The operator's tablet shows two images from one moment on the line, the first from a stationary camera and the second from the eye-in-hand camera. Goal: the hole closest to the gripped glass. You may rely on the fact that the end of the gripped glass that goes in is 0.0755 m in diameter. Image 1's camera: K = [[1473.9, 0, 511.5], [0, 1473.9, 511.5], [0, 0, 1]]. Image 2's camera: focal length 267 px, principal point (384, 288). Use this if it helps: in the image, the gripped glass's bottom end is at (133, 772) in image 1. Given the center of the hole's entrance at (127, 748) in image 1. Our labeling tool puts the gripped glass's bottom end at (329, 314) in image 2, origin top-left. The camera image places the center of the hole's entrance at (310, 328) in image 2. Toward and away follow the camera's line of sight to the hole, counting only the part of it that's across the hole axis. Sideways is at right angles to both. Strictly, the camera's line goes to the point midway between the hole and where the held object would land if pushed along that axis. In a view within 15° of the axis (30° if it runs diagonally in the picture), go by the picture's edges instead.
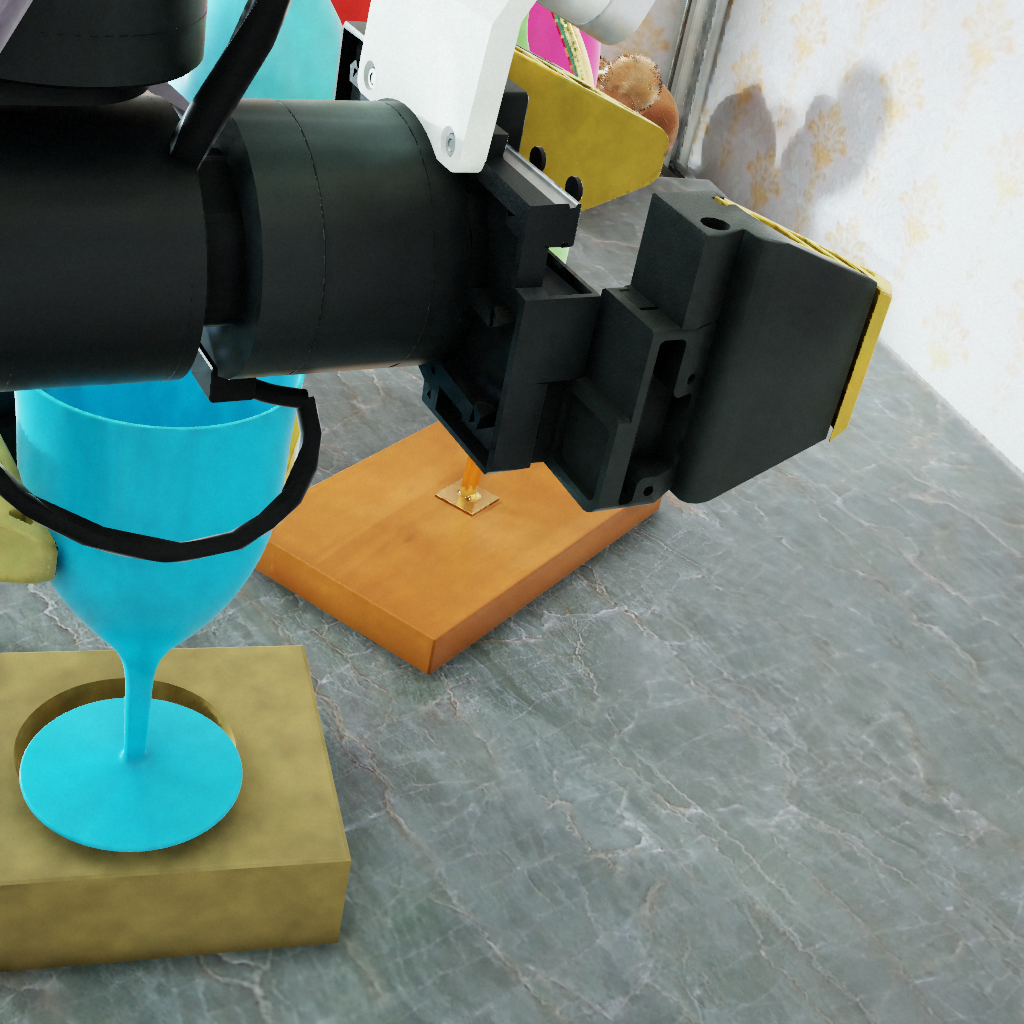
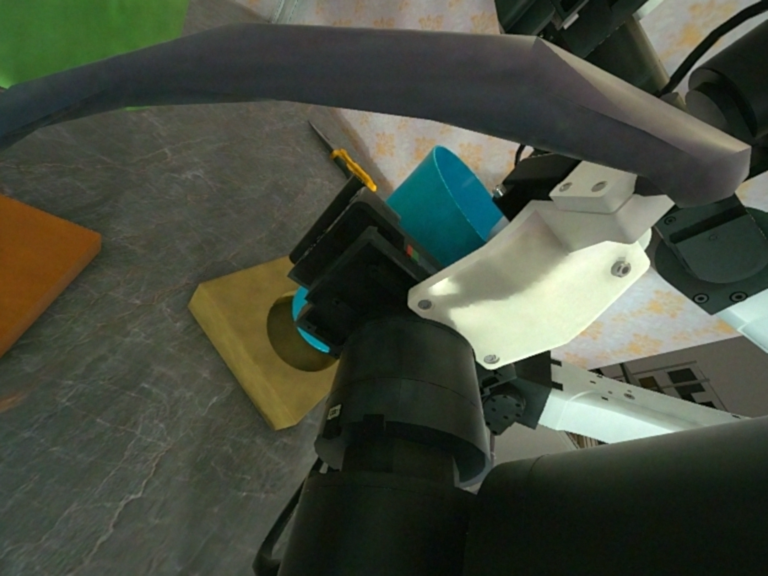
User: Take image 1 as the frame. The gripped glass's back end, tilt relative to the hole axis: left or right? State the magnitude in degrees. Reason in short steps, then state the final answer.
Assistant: Leading end at (133, 772)
50 mm back along its center line: (140, 662)
If it were straight, that would be at (138, 661)
The difference has a component of 1.6 px right
At about 3.11 px/mm, that's 1.6 / 3.11 = 0.5 mm
Its back end leans asin(0.5 / 50) = 1° that way, so its leading end points left
Final answer: Right, 1 deg

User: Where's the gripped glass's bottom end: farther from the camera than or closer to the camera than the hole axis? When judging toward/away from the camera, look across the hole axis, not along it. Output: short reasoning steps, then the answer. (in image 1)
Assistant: Image 1: leading end at (133, 772), hole at (127, 748)
Image 2: leading end at (329, 314), hole at (310, 328)
Let g be the gap along the axis, d the offset away from image 1's camera, and s the offset to the right in image 1
s ≈ 2.5 mm
In image 1 it looks -8.2 mm out along the axis: 0.73 g + 0.68 d = -8.2
In image 2 it looks 22.2 mm out along the axis: 0.58 g - 0.81 d + 0.09 s = 22.2
Solving: g = 8.4 mm, d = -21.1 mm
Final answer: Closer
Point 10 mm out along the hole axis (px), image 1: (127, 727)
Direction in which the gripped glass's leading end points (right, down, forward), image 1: [-0.18, 0.82, 0.54]
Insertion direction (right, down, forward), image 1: [-0.17, 0.83, 0.54]
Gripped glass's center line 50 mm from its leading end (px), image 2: (361, 291)
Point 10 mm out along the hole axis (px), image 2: (315, 324)
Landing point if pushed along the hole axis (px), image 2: (325, 317)
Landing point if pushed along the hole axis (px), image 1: (132, 789)

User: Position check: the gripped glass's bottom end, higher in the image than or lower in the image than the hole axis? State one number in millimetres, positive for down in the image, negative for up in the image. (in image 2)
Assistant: -0.1
